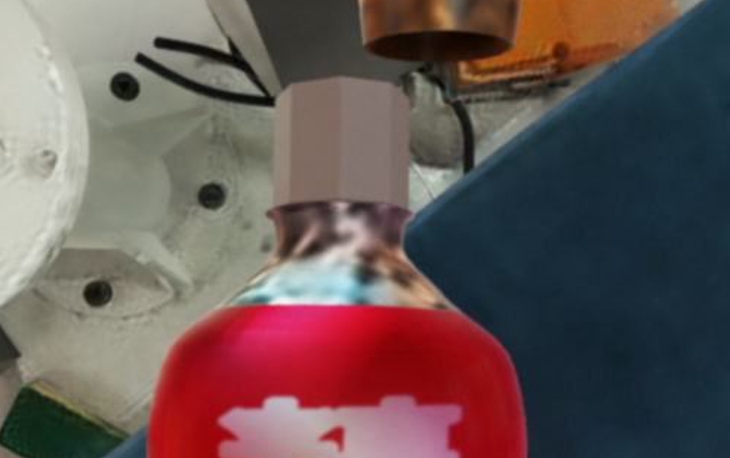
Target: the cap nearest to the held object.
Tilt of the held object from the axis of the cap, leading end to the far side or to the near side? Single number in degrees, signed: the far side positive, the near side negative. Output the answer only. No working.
8
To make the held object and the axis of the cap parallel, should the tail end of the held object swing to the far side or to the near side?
far side
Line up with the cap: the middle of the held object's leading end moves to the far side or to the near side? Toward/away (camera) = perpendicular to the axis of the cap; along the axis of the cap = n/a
far side
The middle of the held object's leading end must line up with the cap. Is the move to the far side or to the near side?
far side
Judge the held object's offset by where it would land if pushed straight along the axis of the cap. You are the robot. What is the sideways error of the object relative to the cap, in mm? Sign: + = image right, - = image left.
-17.5 mm
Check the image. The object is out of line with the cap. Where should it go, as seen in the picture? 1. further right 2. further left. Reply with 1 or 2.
1
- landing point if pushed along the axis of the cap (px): (343, 44)
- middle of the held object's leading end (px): (341, 98)
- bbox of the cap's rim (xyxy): [368, 30, 510, 61]
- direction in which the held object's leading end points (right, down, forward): [0.02, -0.99, 0.10]
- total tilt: 9 degrees
